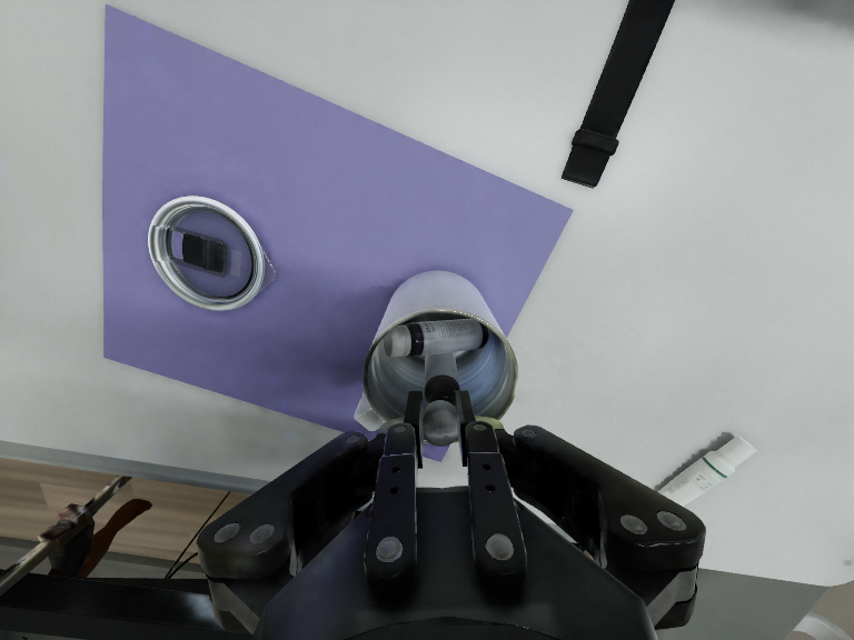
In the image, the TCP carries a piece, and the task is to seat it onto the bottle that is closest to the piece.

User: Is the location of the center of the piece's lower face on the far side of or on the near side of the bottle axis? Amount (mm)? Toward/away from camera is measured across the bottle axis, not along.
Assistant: Near side, 3 mm

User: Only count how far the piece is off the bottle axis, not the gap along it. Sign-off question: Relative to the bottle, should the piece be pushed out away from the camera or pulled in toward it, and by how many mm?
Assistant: Out away from the camera, 3 mm

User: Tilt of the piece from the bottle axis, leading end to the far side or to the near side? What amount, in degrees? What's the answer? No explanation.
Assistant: Far side, 15°

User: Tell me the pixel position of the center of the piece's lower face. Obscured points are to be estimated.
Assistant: (440, 418)

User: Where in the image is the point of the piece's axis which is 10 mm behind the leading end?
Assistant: (440, 425)

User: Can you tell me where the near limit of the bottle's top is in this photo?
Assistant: (442, 392)

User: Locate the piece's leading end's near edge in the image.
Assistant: (439, 399)

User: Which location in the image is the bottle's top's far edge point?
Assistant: (443, 413)

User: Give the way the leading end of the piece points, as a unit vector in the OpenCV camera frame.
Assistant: [0.03, -0.09, 1.00]

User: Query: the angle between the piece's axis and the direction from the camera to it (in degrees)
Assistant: 23°

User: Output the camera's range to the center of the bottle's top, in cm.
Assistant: 20.0 cm

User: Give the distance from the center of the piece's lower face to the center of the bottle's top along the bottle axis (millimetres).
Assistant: 18 mm

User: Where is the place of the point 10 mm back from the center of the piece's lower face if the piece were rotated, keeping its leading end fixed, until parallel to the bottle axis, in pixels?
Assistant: (441, 430)

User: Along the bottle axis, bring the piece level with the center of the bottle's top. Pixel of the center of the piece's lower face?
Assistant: (439, 399)
